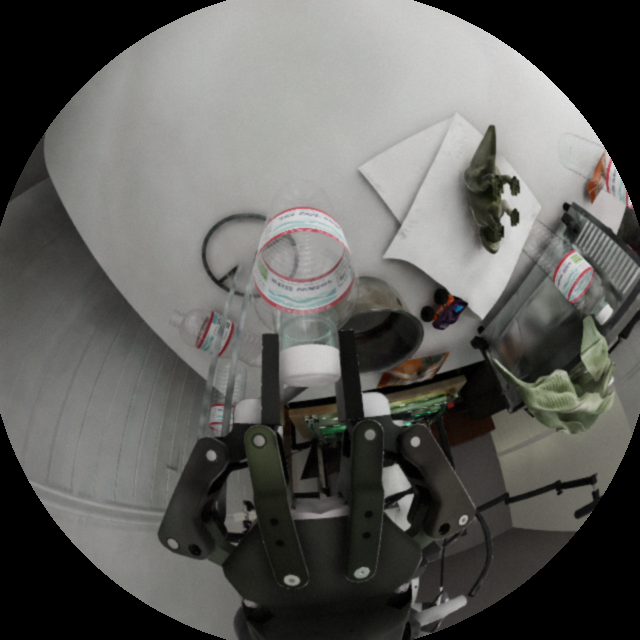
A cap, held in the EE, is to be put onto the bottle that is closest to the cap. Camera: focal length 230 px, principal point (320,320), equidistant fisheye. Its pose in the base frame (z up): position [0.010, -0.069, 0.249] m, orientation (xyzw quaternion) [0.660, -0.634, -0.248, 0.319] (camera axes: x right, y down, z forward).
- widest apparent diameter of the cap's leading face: 63 px
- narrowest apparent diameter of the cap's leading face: 21 px
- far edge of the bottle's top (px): (308,354)
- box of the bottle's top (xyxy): [277, 316, 337, 354]
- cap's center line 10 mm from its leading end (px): (310,378)
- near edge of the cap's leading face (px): (308,344)

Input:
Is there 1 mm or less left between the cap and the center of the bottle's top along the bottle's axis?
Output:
no
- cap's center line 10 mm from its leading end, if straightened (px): (310,376)
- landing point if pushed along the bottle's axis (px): (308,337)

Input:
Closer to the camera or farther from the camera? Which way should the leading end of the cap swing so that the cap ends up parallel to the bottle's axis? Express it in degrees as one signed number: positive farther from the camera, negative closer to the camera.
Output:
14

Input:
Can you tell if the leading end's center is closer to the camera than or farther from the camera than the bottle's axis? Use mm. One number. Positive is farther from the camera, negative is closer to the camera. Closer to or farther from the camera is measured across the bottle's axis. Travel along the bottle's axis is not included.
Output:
0

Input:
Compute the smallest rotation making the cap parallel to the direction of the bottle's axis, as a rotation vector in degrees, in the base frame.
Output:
[-1, 14, 0]

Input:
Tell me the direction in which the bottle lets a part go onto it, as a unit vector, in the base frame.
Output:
[0.00, 0.00, -1.00]
